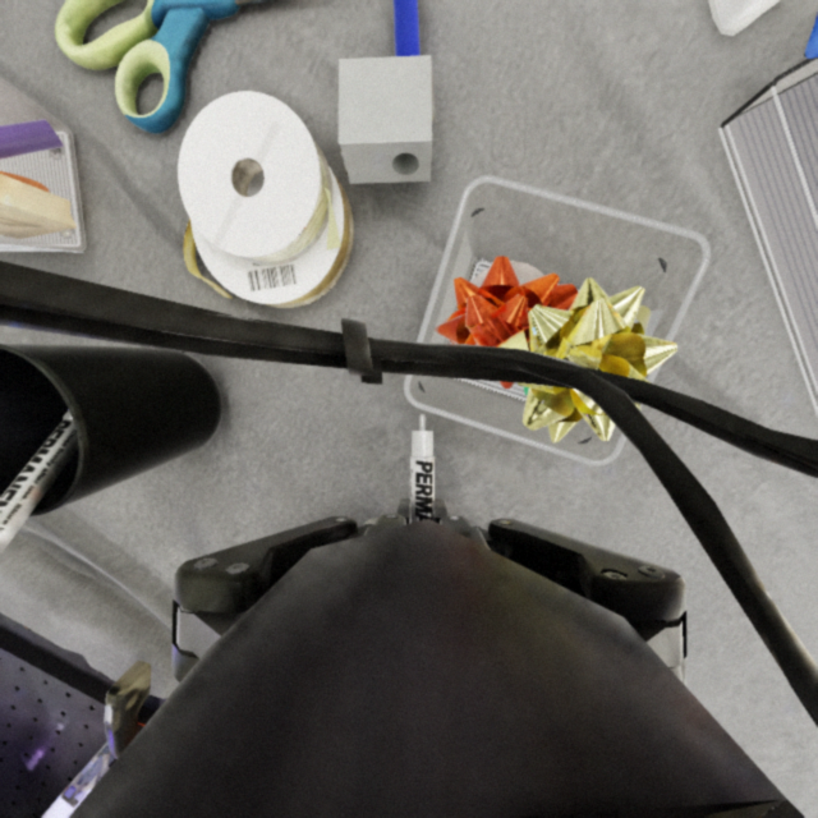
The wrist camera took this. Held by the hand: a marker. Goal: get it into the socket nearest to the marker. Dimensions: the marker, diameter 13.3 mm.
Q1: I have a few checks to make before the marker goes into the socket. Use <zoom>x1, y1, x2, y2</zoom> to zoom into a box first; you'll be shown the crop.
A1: <zoom>250, 60, 680, 490</zoom>
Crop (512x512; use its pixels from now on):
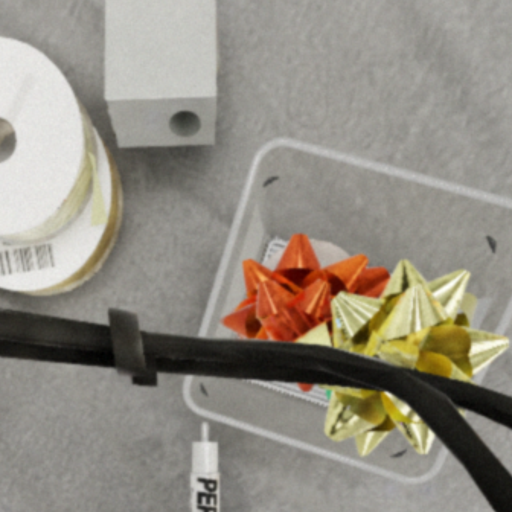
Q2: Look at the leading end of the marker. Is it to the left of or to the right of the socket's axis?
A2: Right
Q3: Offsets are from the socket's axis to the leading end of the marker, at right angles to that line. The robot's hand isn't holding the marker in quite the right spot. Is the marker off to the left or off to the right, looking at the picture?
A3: It's off to the right.
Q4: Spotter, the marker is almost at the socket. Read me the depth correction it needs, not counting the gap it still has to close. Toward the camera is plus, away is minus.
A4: +12.2 mm
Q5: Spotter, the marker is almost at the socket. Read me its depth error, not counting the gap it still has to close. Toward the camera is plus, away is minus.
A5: -12.2 mm
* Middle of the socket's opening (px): (185, 124)
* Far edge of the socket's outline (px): (185, 137)
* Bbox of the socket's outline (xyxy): [168, 110, 201, 137]
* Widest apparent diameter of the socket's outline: 32 px
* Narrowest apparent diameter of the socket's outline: 26 px
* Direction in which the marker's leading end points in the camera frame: [0.01, -1.00, 0.08]
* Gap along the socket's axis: 128.8 mm
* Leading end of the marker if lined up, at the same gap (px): (187, 420)
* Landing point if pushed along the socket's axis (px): (202, 145)
